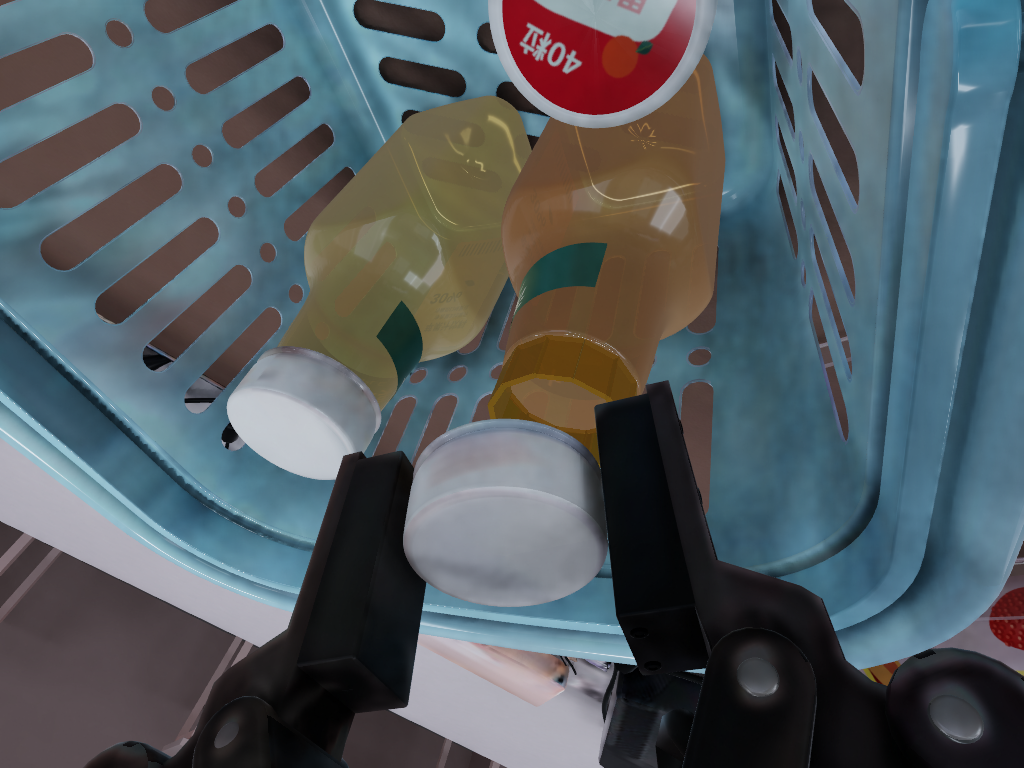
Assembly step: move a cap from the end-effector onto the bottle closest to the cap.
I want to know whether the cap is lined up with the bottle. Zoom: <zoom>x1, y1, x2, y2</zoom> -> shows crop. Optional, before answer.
<zoom>340, 260, 750, 670</zoom>
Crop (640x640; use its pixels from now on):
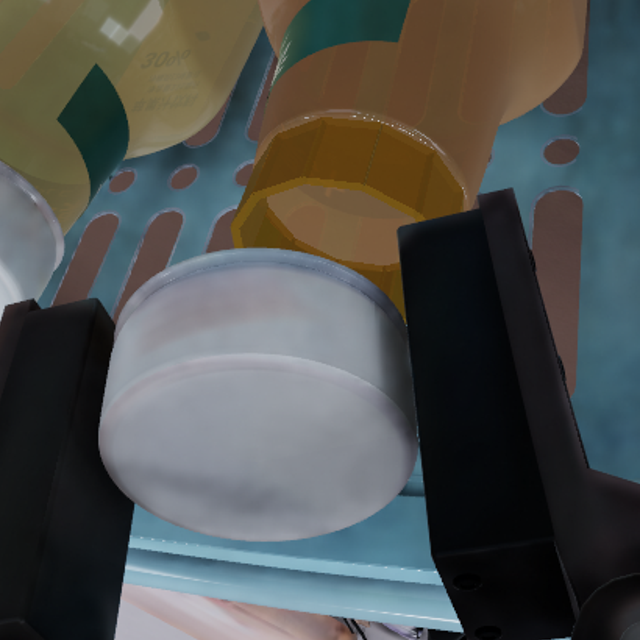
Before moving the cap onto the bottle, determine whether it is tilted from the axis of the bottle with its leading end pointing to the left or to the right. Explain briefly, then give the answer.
Leading end at [261, 351]
10 mm back along its center line: [259, 414]
If it were straight, that would be at [240, 416]
The difference has a component of 17.8 px to the right
At about 8.0 px/mm, that's 17.8 / 8.0 = 2.2 mm
Its tail end leans asin(2.2 / 10) = 13° that way, so its leading end points to the left
Answer: Left
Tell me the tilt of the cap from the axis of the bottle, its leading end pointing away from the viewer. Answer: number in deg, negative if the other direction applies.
+8
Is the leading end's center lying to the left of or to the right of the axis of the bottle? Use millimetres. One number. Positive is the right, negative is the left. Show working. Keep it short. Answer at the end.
Leading end at [261, 351], bottle at [339, 260]
Gap along the axis ≈ 18.4 mm
Pushed straight on, it lands at [296, 249]
Its miss has a component of 43.8 px to the left
Scale that way ≈ 6.89 px/mm
Offset = 43.8 / 6.89 = 6.4 mm
Answer: -6.4
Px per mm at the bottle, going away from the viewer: 4.4
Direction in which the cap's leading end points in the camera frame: [0.03, -0.65, 0.76]
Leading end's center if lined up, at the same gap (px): [308, 364]
